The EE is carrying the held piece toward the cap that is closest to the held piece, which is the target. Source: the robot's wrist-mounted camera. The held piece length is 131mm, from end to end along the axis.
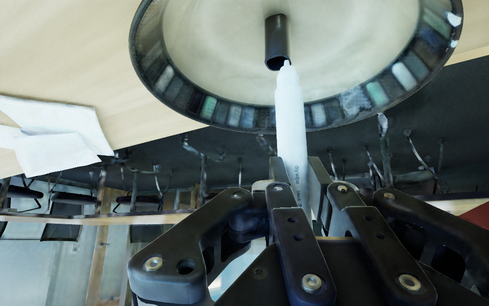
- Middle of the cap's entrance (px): [278, 63]
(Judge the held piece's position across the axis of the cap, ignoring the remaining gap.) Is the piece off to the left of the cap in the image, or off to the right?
It's off to the right.
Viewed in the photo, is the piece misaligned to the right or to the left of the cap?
Right
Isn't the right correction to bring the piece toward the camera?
No
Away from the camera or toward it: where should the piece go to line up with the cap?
Away from it
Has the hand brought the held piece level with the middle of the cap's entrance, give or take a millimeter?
Yes
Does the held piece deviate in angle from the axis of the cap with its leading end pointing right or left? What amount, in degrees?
1° left
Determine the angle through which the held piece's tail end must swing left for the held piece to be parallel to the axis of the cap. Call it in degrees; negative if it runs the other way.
1
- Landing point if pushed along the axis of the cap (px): [286, 60]
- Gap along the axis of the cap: 0.4 mm
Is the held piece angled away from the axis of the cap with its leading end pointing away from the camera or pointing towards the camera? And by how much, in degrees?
1° away
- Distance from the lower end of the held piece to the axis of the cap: 6.6 mm
